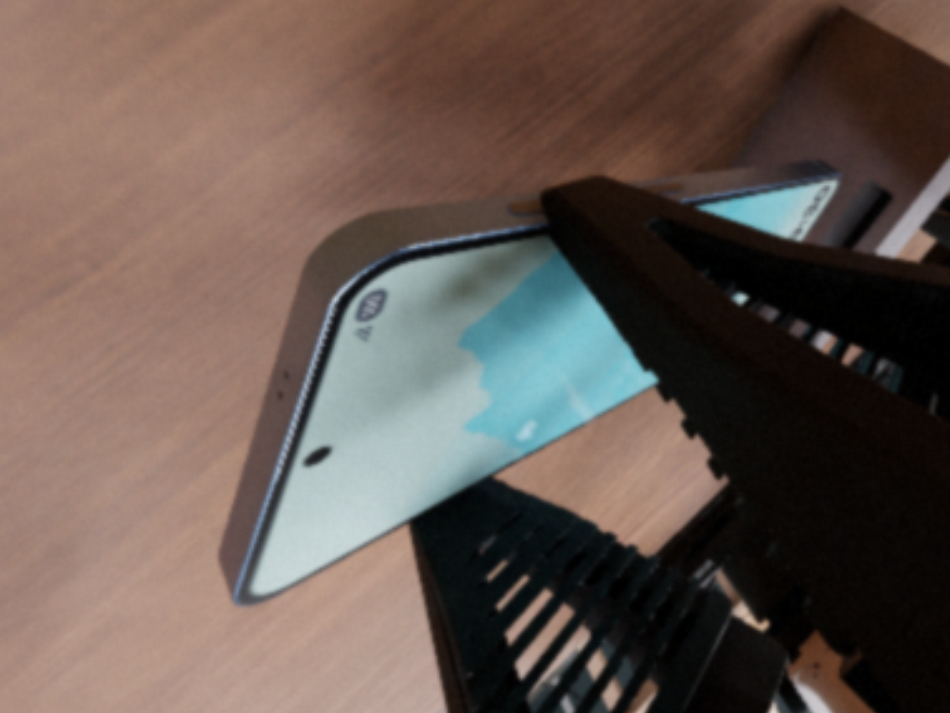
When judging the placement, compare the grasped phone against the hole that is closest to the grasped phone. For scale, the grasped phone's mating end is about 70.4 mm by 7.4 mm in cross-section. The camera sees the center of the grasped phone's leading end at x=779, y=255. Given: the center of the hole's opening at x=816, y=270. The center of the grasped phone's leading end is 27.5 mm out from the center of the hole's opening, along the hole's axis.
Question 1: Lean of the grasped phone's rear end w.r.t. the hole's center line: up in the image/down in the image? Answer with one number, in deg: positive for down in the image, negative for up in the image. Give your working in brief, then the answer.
Leading end at x=779, y=255
50 mm back along its center line: x=690, y=288
If it were straight, that would be at x=690, y=251
The difference has a component of 36.7 px down in the image
At about 4.03 px/mm, that's 36.7 / 4.03 = 9.1 mm
Its rear end leans asin(9.1 / 50) = 10° that way, so its leading end points up in the image
=> 10
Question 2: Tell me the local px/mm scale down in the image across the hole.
2.9
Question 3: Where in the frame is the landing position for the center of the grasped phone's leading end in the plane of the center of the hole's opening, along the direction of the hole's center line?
x=814, y=257
